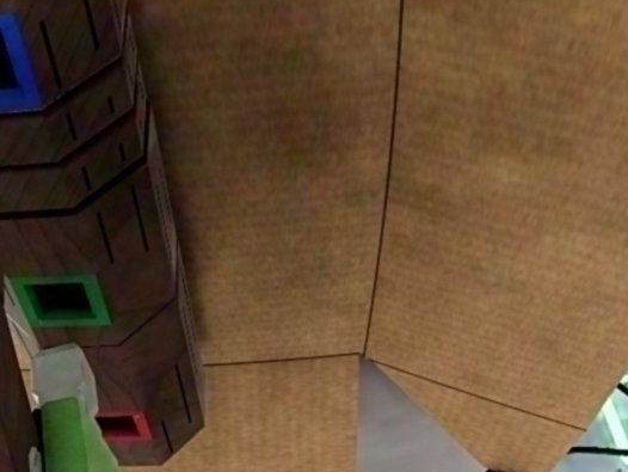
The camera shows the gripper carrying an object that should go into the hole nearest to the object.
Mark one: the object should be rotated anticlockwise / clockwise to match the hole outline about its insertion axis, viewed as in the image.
clockwise

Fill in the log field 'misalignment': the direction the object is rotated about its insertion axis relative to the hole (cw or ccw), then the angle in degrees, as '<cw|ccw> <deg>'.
ccw 5

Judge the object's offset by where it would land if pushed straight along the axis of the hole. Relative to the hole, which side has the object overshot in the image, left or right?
Right

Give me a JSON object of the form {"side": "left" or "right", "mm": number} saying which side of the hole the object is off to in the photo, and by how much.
{"side": "right", "mm": 2}

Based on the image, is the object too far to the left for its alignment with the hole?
No

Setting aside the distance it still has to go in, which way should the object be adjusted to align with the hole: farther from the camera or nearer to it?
Nearer

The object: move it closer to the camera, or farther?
Closer

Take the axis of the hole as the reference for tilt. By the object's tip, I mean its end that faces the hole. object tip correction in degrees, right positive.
9

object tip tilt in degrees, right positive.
-9

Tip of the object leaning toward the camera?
No

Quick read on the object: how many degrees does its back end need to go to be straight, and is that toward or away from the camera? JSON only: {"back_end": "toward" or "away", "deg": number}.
{"back_end": "away", "deg": 11}
